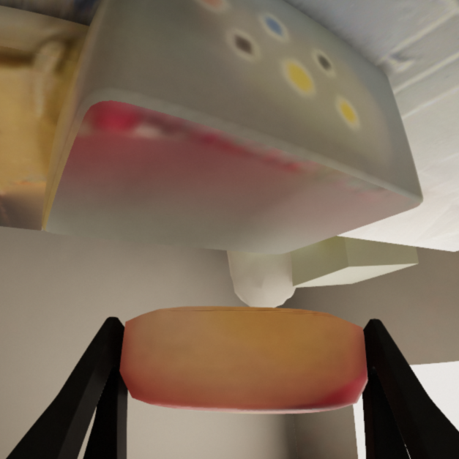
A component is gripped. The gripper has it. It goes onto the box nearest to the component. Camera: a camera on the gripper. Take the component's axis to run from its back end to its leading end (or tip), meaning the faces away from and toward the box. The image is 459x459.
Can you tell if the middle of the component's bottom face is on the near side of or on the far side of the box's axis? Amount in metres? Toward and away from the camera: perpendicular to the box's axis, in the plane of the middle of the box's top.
far side, 0.034 m
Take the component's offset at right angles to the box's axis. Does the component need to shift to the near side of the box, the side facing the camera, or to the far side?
near
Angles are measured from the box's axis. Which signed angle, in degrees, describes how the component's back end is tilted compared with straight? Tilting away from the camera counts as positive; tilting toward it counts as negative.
-14°
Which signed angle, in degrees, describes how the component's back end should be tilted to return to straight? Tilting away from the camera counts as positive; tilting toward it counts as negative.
+14°
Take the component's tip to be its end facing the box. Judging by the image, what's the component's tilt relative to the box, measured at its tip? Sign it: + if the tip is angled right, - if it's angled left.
7°
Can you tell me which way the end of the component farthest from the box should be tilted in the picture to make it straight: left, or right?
Right
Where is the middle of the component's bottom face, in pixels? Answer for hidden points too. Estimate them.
[246, 352]
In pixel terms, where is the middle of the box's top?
[234, 216]
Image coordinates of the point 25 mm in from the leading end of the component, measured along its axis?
[246, 405]
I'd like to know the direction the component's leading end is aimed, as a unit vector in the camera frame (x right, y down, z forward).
[-0.01, -0.87, 0.50]
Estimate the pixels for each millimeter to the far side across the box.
0.8
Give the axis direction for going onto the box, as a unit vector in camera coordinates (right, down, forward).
[-0.11, -0.96, 0.26]
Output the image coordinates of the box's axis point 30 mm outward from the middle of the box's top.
[240, 291]
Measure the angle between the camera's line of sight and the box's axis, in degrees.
71°
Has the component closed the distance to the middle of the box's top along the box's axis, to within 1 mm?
no
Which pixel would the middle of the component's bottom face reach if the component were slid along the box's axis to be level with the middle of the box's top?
[236, 238]
